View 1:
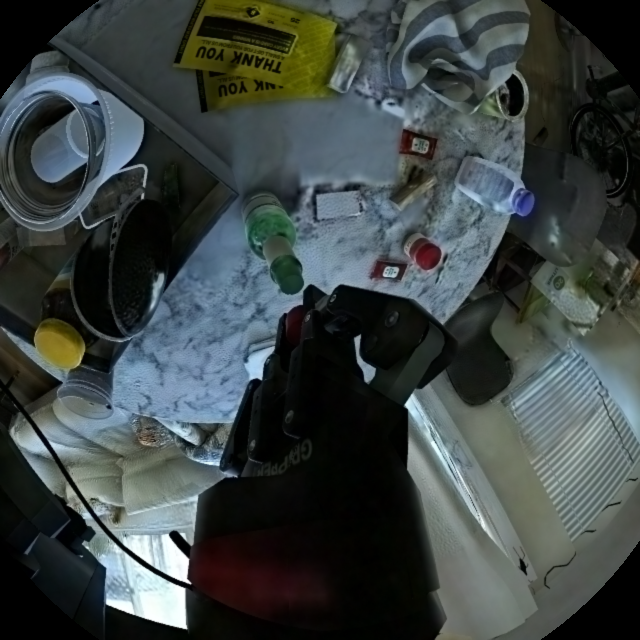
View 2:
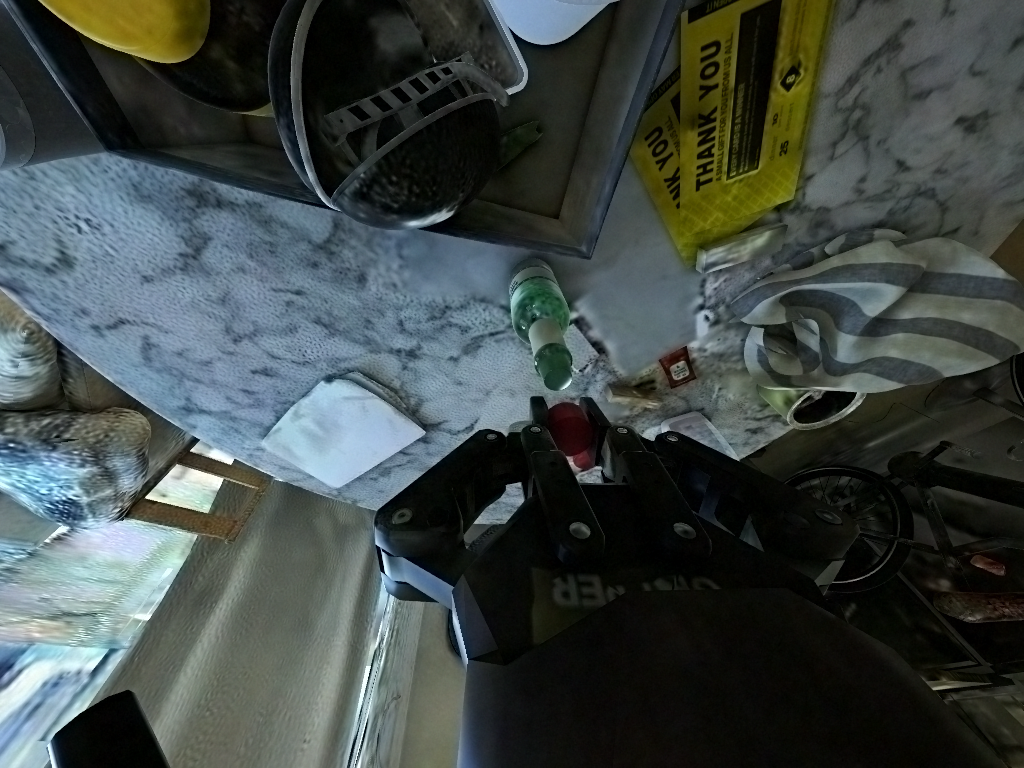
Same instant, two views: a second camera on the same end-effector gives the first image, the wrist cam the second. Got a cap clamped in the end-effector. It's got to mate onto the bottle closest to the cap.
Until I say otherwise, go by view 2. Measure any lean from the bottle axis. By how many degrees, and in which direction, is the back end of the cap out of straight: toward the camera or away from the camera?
13°, toward the camera
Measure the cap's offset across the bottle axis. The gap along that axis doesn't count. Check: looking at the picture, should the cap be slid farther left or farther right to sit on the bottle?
Farther right
